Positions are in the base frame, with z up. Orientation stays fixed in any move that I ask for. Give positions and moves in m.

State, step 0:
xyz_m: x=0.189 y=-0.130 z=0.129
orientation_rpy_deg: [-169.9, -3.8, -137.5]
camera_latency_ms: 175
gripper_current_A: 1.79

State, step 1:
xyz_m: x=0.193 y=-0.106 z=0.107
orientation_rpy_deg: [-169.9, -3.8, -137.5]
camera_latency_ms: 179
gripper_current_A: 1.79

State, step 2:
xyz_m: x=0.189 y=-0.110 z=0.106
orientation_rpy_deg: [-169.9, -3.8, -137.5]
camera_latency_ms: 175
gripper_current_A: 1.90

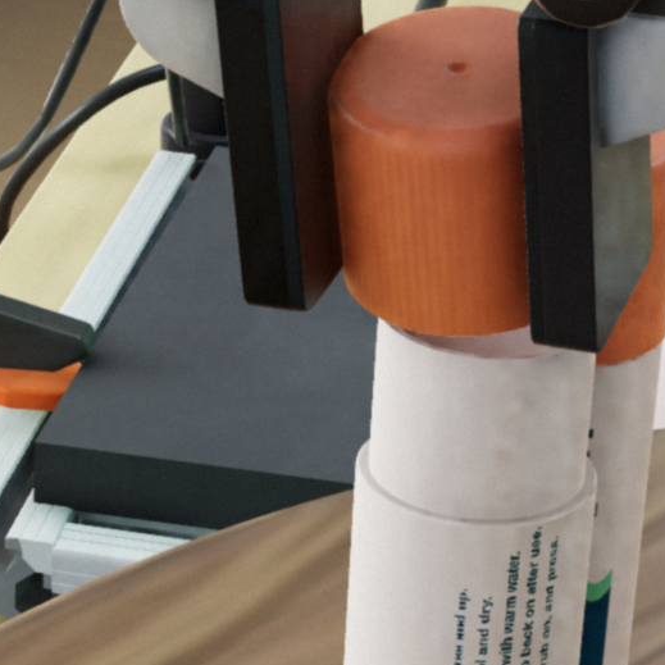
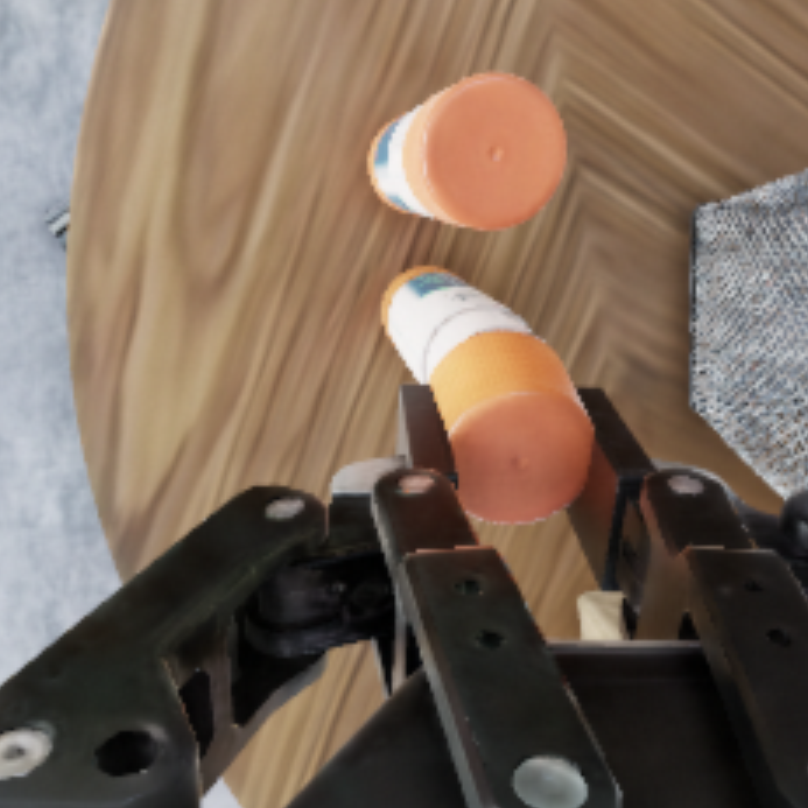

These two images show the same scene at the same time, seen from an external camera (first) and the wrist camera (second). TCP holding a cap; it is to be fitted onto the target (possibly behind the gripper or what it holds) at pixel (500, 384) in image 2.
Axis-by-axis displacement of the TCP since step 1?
x=-0.004 y=-0.004 z=-0.001
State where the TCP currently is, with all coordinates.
x=0.189 y=-0.110 z=0.106
